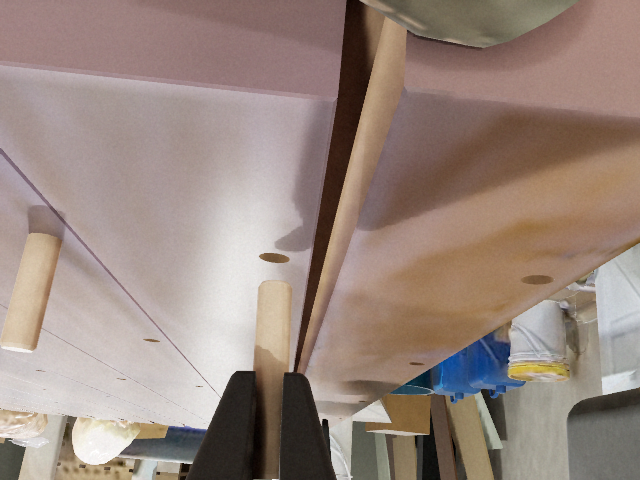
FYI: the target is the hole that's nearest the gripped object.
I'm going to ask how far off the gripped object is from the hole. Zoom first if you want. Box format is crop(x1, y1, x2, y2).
crop(150, 190, 440, 480)
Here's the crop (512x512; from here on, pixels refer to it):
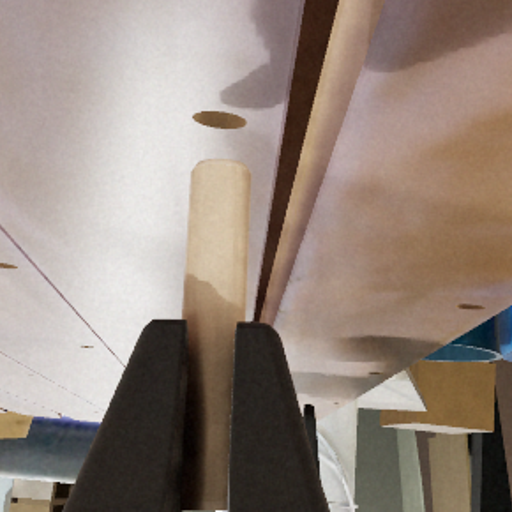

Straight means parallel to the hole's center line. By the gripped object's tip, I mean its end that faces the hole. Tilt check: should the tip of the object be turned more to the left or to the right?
right

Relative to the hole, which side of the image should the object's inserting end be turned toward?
Right

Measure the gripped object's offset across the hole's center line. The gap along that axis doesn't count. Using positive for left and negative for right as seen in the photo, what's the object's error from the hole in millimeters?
-1 mm

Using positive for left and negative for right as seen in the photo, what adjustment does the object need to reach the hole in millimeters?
+1 mm

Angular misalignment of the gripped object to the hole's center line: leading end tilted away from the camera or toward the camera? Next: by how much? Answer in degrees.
away, 1.1 degrees

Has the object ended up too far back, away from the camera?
No

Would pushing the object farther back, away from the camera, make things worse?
No
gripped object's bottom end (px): (221, 165)
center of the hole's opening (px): (219, 120)
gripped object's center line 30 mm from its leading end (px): (204, 510)
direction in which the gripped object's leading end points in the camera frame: [0.02, -0.93, 0.36]
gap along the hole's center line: 5 mm
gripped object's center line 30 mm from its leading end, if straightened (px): (181, 509)
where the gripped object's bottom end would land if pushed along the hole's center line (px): (227, 111)
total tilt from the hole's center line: 3.8 degrees
